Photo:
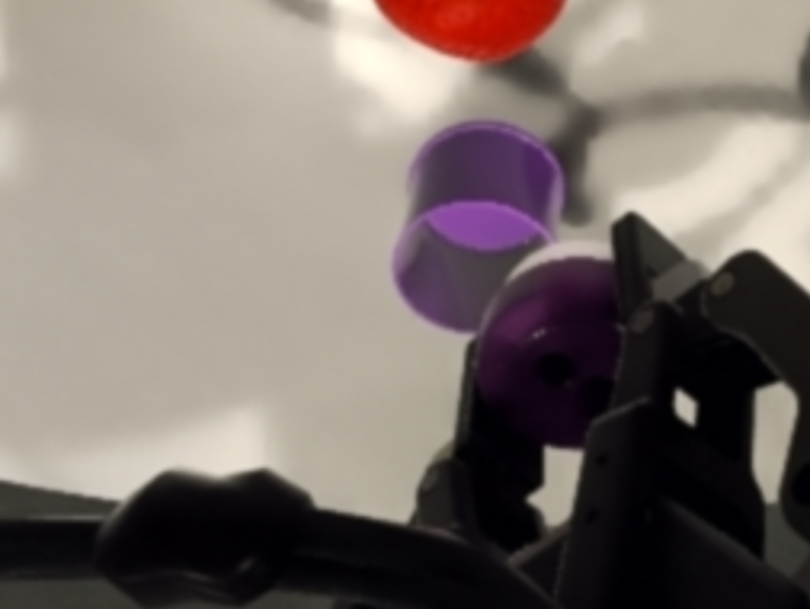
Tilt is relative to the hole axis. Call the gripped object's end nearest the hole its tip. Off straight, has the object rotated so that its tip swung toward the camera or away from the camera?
Away from the camera
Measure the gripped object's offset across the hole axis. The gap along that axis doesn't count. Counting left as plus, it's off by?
-26.5 mm
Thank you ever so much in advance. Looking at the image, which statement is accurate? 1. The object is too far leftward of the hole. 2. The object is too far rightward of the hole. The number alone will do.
2
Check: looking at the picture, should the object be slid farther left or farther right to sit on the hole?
Farther left
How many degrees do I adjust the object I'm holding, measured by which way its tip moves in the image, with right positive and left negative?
-4°
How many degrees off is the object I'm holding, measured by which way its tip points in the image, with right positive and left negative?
4°
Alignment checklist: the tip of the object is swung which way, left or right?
right
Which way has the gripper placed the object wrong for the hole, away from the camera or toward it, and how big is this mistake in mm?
Toward the camera, 3.4 mm.
